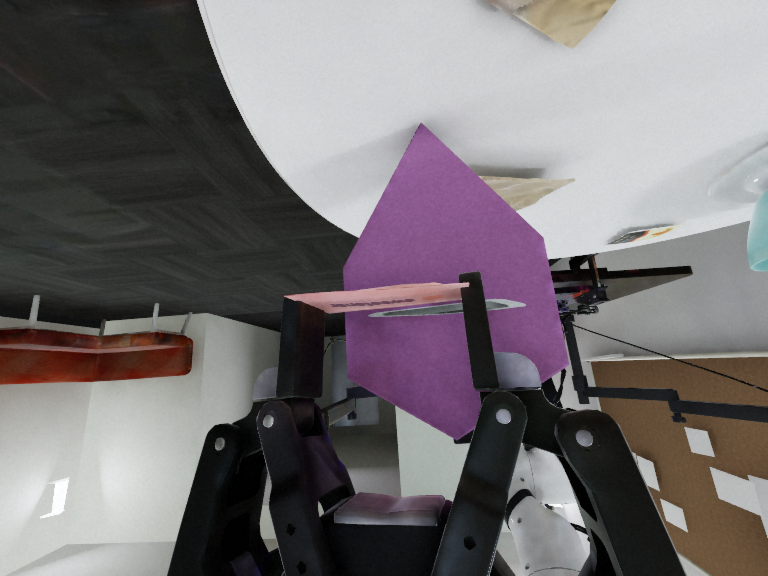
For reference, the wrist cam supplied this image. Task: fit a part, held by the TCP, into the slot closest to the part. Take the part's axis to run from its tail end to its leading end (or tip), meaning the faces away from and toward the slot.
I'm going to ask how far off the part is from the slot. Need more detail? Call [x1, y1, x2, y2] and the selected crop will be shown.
[240, 150, 530, 440]
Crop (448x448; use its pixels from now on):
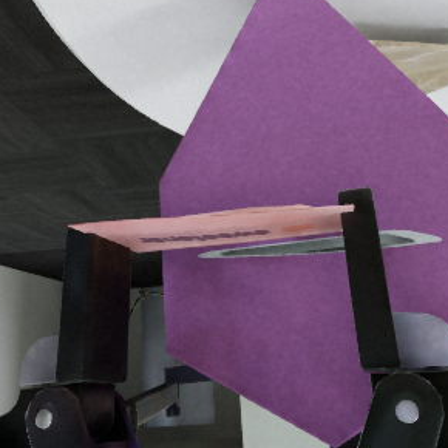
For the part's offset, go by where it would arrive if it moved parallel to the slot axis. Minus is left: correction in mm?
18.2 mm
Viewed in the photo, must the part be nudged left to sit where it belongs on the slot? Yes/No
No
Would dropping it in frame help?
No
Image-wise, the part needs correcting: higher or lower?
Higher
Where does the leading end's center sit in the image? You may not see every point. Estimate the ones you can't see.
[237, 242]
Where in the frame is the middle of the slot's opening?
[312, 247]
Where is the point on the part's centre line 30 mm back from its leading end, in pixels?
[205, 219]
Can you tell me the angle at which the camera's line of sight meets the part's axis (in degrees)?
17 degrees
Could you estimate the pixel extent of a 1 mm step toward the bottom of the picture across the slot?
3.0
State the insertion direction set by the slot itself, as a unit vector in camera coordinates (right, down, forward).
[0.26, 0.21, 0.94]
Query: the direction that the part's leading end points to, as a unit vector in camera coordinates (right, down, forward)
[0.27, 0.23, 0.94]
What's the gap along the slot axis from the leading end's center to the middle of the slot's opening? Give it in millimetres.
Hard to tell when looking along the axis: roughly 26 to 43 mm. A side view would settle it.
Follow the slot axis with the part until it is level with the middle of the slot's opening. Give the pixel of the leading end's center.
[259, 257]
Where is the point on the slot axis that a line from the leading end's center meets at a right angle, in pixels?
[302, 230]
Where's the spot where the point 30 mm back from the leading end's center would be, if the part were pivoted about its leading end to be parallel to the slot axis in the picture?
[206, 221]
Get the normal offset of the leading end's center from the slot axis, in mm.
18.3 mm
